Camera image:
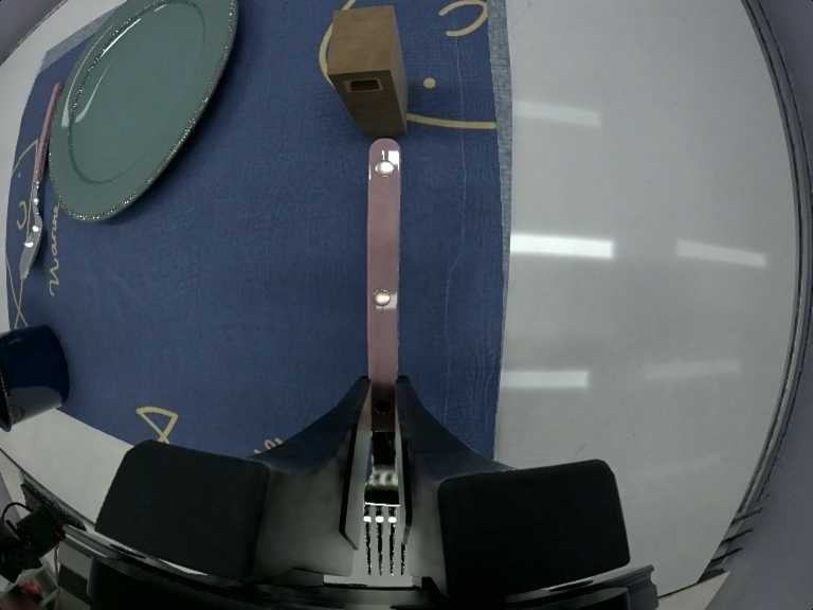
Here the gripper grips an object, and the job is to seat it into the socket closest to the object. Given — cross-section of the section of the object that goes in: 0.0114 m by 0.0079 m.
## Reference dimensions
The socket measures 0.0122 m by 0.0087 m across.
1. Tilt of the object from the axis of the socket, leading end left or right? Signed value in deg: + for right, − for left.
-1
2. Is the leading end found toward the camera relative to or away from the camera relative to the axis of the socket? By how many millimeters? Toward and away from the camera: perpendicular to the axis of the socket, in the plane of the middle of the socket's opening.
Toward, 3.3 mm
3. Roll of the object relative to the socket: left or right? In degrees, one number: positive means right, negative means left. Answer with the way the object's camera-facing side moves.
5
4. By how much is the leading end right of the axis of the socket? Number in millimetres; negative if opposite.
9.5
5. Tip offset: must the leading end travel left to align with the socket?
Yes
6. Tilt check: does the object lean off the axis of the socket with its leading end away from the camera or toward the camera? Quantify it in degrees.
Toward, 7°
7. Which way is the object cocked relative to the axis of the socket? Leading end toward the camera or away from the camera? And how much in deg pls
Toward, 7°
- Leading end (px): (385, 140)
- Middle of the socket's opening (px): (363, 85)
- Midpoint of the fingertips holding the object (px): (383, 370)
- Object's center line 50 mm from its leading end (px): (383, 273)
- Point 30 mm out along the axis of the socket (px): (359, 154)
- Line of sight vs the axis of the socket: 61°
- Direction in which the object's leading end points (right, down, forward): [0.02, -0.97, -0.23]
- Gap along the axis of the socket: 25.3 mm
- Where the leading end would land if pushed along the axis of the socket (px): (387, 82)
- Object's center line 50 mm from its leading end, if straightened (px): (382, 275)
